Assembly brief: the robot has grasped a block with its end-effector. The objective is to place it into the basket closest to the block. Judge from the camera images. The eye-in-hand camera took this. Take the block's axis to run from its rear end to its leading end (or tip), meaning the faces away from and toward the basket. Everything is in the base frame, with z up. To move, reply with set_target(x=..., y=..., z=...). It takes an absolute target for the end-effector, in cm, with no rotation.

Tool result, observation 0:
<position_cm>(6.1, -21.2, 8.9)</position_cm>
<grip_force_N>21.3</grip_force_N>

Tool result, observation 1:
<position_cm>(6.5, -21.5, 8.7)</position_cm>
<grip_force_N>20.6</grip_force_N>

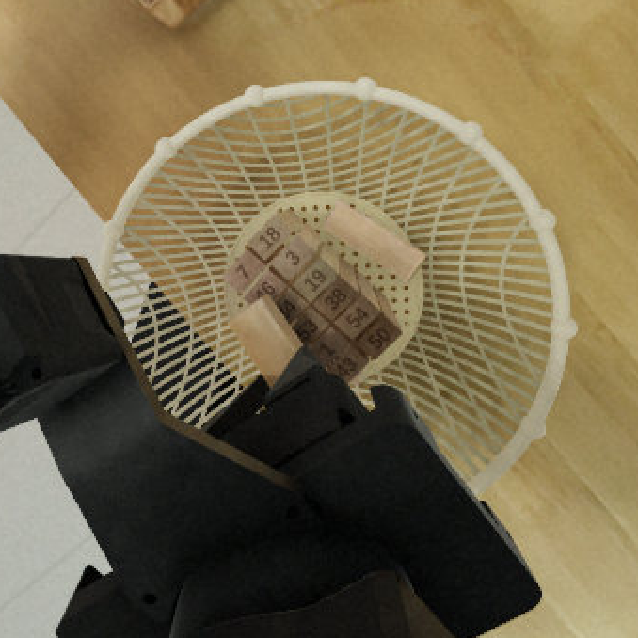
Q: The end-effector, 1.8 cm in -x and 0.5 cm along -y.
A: set_target(x=4.7, y=-22.0, z=8.7)
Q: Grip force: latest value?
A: 20.6 N
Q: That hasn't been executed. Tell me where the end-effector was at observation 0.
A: (6.1, -21.2, 8.9)
